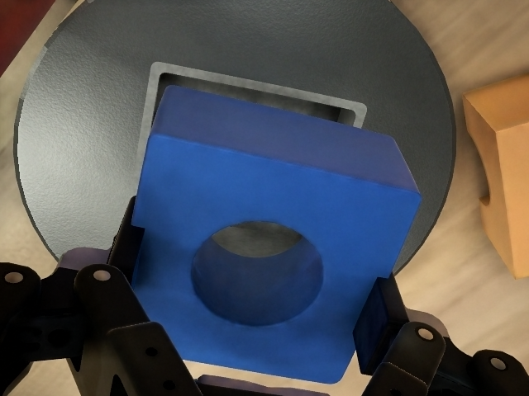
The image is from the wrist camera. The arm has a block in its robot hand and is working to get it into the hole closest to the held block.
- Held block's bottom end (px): (256, 210)
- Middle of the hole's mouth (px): (240, 178)
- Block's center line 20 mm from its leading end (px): (256, 242)
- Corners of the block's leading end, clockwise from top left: (165, 81), (399, 135), (329, 313), (129, 275)
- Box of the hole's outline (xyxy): [132, 70, 359, 267]
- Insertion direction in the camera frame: [-0.07, -0.52, 0.85]
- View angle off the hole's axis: 30°
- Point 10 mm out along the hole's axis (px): (241, 191)
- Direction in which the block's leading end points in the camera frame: [-0.01, -0.50, 0.87]
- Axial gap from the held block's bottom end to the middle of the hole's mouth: 39.3 mm
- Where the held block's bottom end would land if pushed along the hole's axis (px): (250, 156)
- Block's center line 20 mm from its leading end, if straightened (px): (259, 244)
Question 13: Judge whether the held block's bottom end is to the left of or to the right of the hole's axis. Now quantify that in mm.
Right, 5.0 mm
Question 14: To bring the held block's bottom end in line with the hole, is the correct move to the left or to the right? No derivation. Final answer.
Left
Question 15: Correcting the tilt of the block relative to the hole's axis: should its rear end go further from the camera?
Yes
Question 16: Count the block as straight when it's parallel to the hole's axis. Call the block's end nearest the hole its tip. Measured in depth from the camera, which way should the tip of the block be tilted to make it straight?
Toward the camera
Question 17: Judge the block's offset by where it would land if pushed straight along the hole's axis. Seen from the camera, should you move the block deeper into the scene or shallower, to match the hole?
Deeper
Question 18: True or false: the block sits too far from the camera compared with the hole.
False
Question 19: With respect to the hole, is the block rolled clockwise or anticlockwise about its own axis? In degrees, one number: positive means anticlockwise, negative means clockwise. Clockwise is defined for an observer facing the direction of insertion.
-1
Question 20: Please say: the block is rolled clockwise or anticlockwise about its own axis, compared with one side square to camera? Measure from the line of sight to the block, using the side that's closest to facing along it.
Clockwise
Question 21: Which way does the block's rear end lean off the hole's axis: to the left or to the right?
Left
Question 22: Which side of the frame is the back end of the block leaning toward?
Left
